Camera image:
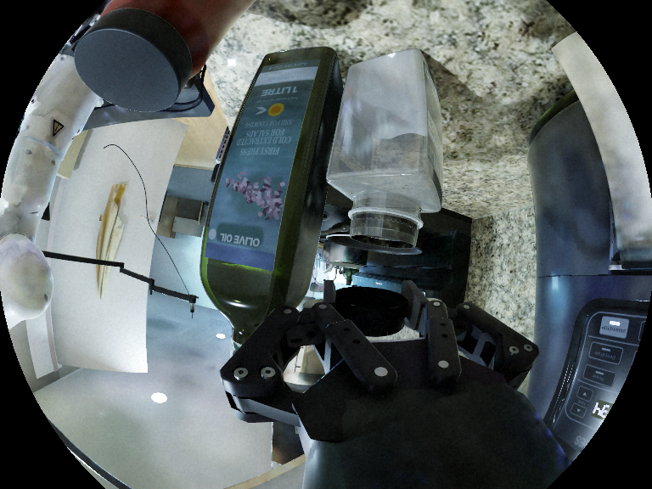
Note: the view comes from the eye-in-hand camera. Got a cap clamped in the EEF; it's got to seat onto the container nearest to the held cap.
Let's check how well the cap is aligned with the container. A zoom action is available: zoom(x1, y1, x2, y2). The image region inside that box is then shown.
zoom(300, 220, 430, 350)
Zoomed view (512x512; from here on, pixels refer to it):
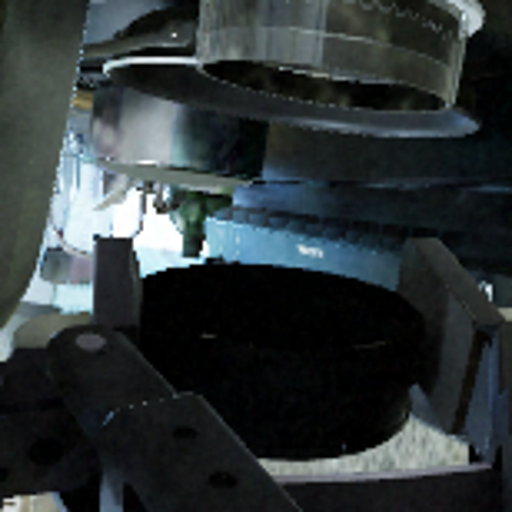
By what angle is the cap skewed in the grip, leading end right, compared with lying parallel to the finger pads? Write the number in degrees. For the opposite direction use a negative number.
2
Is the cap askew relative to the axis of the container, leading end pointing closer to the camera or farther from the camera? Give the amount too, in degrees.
closer, 11°
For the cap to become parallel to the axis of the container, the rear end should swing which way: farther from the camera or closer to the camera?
closer
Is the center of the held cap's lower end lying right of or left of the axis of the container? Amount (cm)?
left, 0.3 cm
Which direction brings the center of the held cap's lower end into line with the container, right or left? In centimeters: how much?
right, 0.3 cm
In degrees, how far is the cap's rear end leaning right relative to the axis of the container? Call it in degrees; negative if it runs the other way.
3
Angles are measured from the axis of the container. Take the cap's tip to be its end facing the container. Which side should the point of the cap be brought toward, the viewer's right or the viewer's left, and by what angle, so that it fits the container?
The viewer's right, 3°
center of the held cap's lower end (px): (276, 300)
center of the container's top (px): (323, 89)
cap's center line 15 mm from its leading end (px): (267, 377)
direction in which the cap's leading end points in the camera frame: [0.07, -1.00, -0.07]
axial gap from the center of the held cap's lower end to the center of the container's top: 3.9 cm
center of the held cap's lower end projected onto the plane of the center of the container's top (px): (309, 87)
